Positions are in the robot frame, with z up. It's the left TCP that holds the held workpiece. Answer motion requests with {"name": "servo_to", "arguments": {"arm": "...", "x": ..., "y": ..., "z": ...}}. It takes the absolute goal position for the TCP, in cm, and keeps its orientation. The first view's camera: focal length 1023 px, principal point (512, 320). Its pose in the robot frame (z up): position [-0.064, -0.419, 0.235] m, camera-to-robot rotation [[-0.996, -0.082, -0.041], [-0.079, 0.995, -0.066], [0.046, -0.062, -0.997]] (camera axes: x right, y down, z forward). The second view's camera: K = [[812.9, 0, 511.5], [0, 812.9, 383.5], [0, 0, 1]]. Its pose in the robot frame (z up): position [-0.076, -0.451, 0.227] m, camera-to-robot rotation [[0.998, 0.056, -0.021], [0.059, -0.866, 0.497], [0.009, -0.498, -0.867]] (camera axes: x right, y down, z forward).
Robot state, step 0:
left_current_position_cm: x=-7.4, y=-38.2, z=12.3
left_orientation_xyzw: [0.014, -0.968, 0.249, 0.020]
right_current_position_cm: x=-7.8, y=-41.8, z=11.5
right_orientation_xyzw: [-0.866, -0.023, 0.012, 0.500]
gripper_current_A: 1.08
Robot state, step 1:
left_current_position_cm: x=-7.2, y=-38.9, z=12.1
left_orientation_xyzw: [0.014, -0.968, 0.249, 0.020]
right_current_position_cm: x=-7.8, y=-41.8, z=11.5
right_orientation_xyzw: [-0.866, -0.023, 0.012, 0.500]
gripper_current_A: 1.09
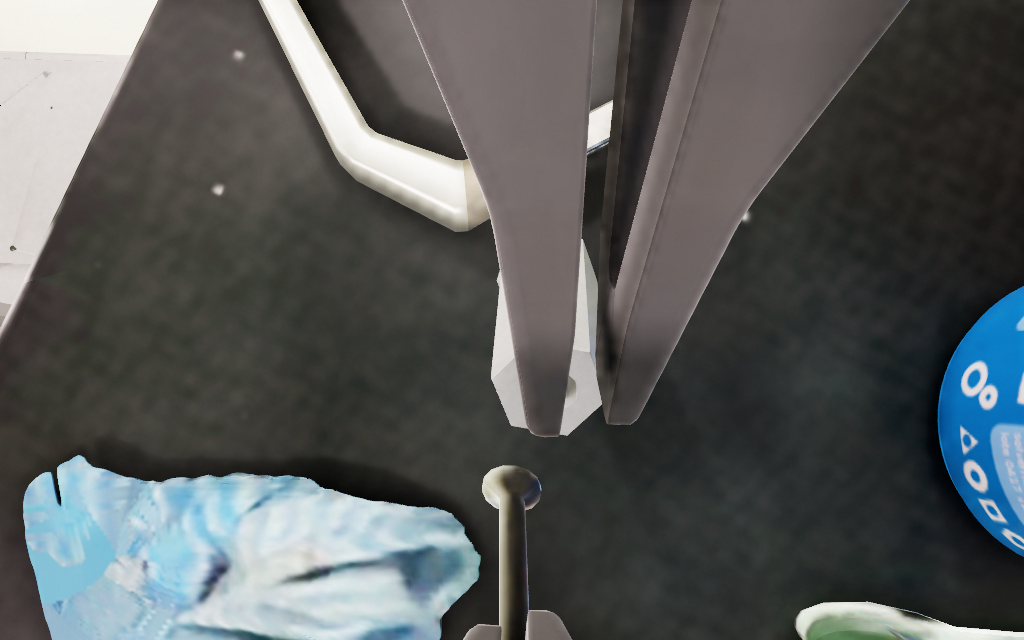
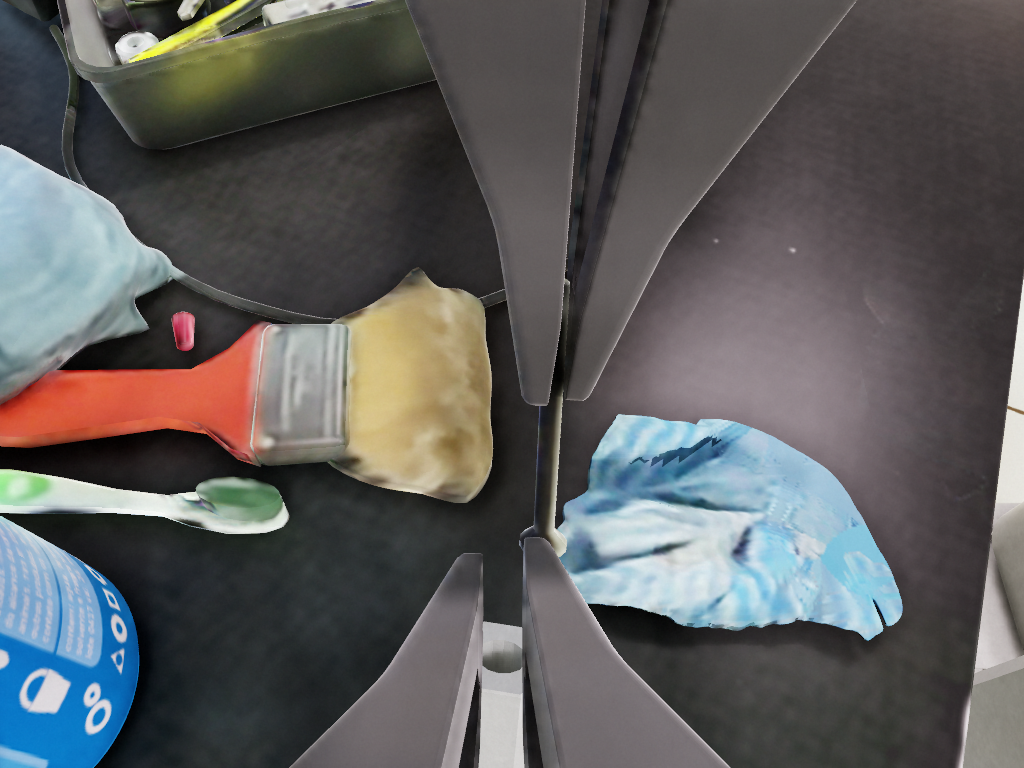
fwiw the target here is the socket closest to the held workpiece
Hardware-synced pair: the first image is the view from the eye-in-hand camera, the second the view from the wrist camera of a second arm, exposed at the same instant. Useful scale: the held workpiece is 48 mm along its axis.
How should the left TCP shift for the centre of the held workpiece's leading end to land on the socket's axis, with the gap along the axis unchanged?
{"name": "servo_to", "arguments": {"arm": "left", "x": -7.7, "y": -38.7, "z": 12.0}}
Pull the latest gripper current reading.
1.09 A
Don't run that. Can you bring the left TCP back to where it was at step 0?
{"name": "servo_to", "arguments": {"arm": "left", "x": -7.4, "y": -38.2, "z": 12.3}}
